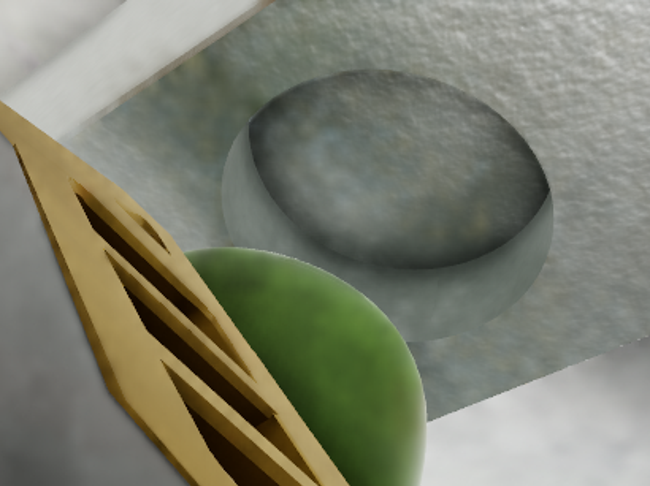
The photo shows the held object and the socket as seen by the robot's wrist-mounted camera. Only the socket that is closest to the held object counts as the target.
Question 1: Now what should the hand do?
Swing the held object's tail end 7 deg to the near side, pivoting on its leading end. Shift the held object 6.9 mm right. Then slide it straight in.
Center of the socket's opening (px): (384, 218)
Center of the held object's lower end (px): (265, 350)
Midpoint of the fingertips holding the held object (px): (243, 390)
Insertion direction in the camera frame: [0.16, -0.70, 0.70]
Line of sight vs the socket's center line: 38 deg
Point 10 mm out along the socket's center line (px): (368, 287)

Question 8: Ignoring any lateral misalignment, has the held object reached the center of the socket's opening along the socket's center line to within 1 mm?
No
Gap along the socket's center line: 21.7 mm
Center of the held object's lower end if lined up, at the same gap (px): (346, 379)
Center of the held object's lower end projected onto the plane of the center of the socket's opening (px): (314, 192)
